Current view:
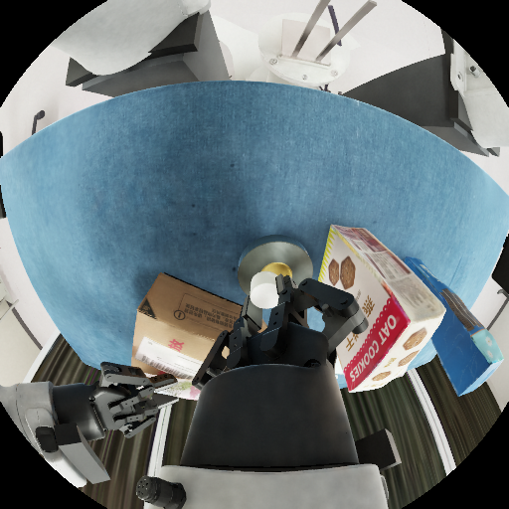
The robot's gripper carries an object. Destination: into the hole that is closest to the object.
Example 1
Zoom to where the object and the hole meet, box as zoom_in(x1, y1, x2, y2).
zoom_in(230, 220, 340, 330)
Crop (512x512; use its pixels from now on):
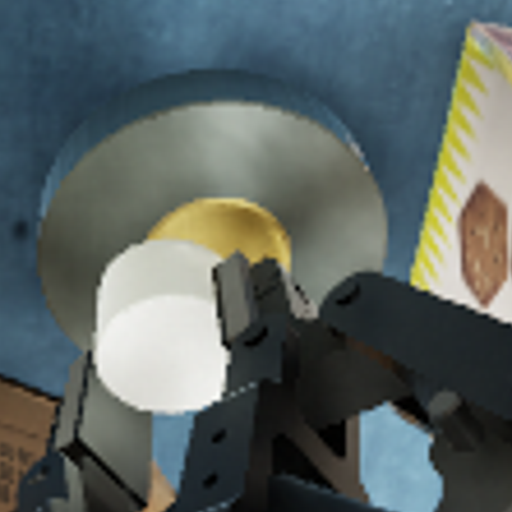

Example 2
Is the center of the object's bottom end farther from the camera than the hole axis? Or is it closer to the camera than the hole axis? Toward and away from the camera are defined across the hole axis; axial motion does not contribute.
Closer

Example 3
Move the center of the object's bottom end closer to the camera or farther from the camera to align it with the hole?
Farther
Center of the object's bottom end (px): (166, 292)

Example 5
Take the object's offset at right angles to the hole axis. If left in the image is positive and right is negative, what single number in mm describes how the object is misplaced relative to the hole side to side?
+12.7 mm
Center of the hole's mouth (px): (215, 262)
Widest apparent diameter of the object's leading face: 134 px
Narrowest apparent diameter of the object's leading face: 105 px
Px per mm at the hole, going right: 4.1
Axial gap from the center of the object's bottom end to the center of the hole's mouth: 13.9 mm
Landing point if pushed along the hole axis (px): (162, 257)
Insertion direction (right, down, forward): [-0.02, -0.48, 0.87]
